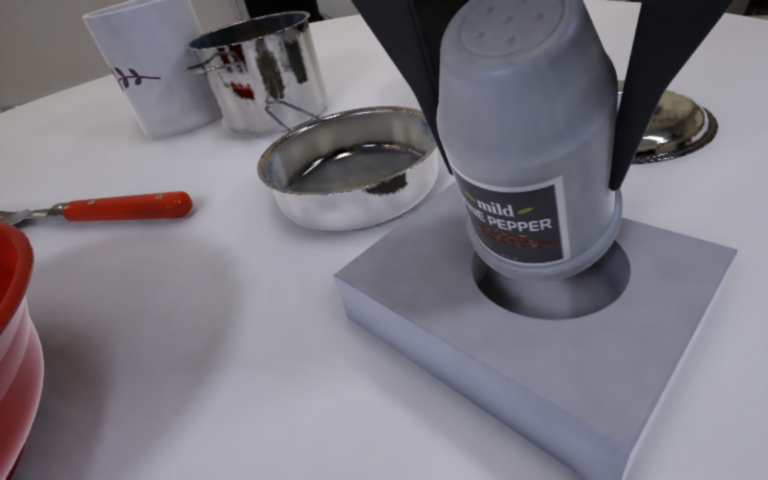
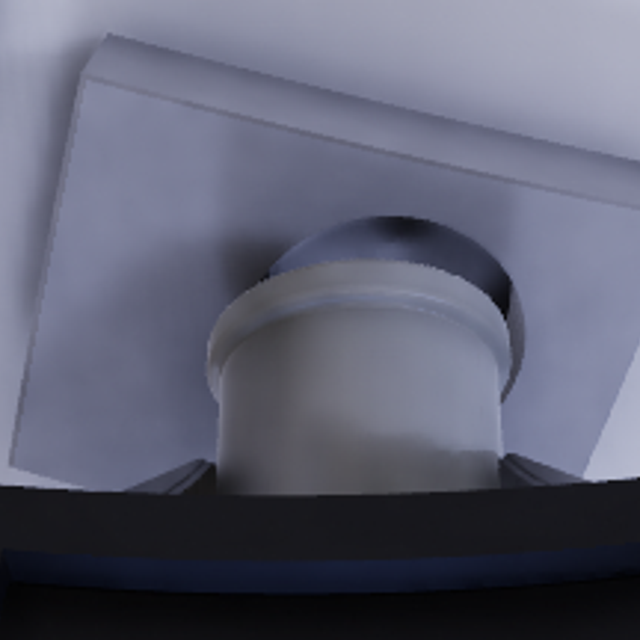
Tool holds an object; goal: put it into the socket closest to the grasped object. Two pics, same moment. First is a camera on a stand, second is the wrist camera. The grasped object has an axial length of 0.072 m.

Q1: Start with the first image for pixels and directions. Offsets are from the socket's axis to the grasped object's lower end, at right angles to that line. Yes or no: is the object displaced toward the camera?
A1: No
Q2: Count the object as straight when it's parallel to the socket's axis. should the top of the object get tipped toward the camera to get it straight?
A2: no
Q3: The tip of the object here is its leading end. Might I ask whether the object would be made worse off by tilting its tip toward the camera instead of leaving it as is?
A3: No
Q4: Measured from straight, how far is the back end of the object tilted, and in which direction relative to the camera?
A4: 25°, toward the camera
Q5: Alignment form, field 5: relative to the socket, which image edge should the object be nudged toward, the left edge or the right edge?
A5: Right edge
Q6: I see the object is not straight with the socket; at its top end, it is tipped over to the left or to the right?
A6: It is tipped to the left.
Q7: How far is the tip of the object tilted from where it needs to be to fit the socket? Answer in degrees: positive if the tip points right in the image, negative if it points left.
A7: +5°
